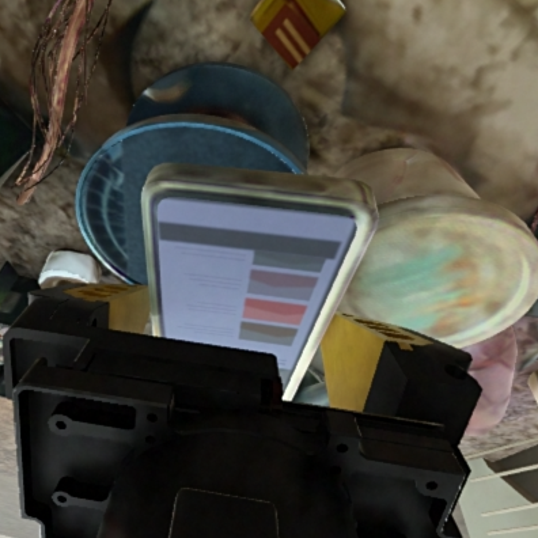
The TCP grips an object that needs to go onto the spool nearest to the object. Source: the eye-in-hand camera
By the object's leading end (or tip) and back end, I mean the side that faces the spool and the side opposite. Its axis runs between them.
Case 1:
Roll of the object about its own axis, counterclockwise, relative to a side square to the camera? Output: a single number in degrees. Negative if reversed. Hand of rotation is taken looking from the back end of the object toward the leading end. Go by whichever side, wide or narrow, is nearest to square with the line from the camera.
-2
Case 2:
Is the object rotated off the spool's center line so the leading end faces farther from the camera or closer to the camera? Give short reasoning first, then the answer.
If it were straight, the object would be seen about 54° from end-on
It's seen about 58° from end-on
Its back end leans 58 - 54 = 4° farther from the camera, so its leading end points closer to the camera
Answer: Closer
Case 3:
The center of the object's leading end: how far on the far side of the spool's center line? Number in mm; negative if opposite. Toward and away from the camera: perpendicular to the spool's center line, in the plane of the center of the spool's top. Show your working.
Leading end at (235, 307), spool at (195, 229)
Gap along the axis ≈ 40.4 mm
Pushed straight on, it lands at (240, 249)
Its miss has a component of 12.9 px farther from the camera
Scale that way ≈ 1.29 px/mm
Offset = 12.9 / 1.29 = 10.0 mm
Answer: 10.0
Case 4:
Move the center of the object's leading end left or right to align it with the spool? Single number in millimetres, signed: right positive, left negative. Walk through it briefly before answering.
Leading end at (235, 307), spool at (195, 229)
Gap along the axis ≈ 40.4 mm
Pushed straight on, it lands at (240, 249)
Its miss has a component of 46.8 px right
Scale that way ≈ 1.8 px/mm
Offset = 46.8 / 1.8 = 26.0 mm
Answer: -26.0
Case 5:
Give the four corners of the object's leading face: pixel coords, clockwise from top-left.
(138, 155), (382, 182), (286, 388), (162, 369)
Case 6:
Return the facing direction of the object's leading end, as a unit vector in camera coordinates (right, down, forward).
[0.14, -0.72, 0.68]
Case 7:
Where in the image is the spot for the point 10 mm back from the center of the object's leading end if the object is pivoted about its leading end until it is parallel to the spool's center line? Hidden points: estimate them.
(233, 325)
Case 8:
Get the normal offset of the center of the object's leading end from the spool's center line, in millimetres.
27.8
